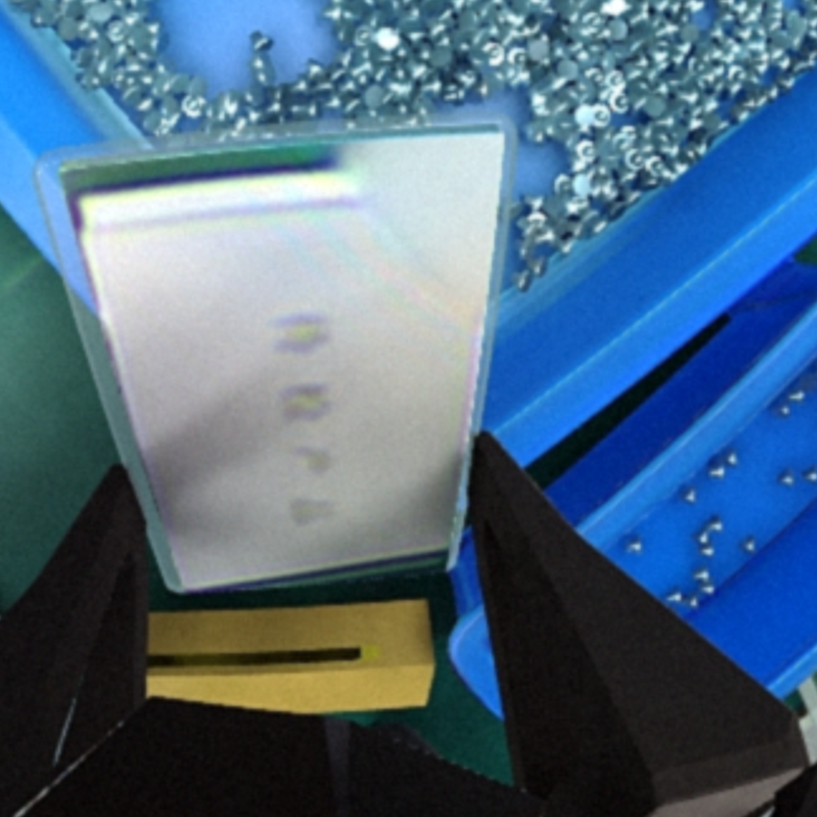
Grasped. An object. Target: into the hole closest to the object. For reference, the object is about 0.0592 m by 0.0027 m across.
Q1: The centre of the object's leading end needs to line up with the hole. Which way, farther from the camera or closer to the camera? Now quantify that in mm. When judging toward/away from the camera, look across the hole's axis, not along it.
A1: 6.2 mm farther
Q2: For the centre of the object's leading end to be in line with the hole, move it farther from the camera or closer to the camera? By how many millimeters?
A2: 6.2 mm farther
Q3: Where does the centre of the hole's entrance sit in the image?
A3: (243, 659)
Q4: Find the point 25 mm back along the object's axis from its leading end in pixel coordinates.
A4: (305, 512)
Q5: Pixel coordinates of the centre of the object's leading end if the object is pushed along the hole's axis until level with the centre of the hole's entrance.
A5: (319, 667)
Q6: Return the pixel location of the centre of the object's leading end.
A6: (311, 581)
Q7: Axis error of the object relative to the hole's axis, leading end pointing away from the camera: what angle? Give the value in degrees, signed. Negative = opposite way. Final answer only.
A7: -1
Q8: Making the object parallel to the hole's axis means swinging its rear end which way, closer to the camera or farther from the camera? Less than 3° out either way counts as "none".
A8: none
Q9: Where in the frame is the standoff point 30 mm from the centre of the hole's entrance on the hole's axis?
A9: (228, 606)
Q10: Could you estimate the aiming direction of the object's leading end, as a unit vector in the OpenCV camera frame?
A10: [0.08, 0.70, 0.71]
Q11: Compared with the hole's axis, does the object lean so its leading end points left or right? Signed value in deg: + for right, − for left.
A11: 0
